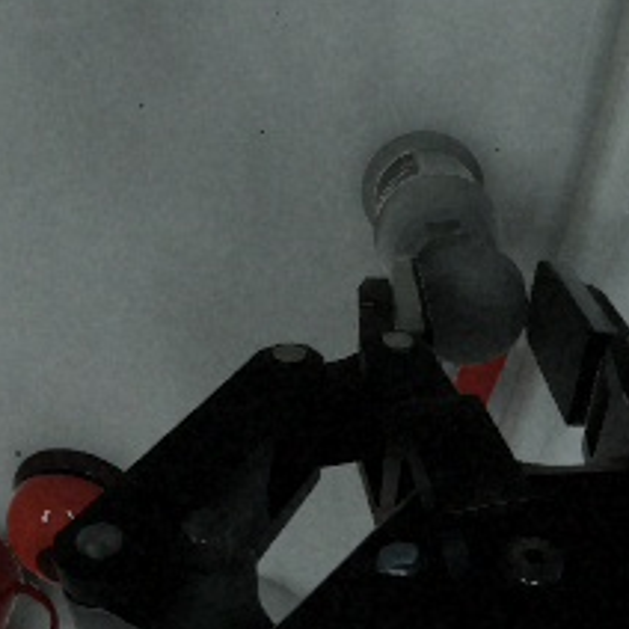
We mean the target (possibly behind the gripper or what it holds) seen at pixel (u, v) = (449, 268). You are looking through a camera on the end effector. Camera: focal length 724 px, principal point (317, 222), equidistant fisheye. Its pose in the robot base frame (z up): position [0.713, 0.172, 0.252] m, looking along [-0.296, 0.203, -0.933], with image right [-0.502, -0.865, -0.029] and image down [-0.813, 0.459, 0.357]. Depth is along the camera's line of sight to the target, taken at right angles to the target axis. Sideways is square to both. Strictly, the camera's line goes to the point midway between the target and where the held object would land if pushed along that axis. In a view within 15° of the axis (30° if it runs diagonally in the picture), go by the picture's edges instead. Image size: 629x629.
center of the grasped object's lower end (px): (466, 300)
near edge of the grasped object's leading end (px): (449, 248)
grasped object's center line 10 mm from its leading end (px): (473, 320)
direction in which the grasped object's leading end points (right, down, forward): [0.02, -0.37, 0.93]
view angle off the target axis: 26.0°
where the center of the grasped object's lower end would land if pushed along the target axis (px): (453, 261)
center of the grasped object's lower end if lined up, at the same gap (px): (462, 308)
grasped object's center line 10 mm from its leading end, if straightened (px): (473, 320)
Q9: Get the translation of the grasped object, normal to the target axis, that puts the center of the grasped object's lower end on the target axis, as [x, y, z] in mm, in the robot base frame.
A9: [-1.4, 1.9, 0.0]
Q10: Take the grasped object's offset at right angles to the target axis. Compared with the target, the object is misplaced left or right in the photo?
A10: Right
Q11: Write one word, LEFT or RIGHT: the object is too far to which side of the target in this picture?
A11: RIGHT
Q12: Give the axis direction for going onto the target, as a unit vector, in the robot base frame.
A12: [0.00, 0.00, -1.00]
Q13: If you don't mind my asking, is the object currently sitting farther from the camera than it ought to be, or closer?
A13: closer
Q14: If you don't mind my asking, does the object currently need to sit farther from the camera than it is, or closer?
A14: farther
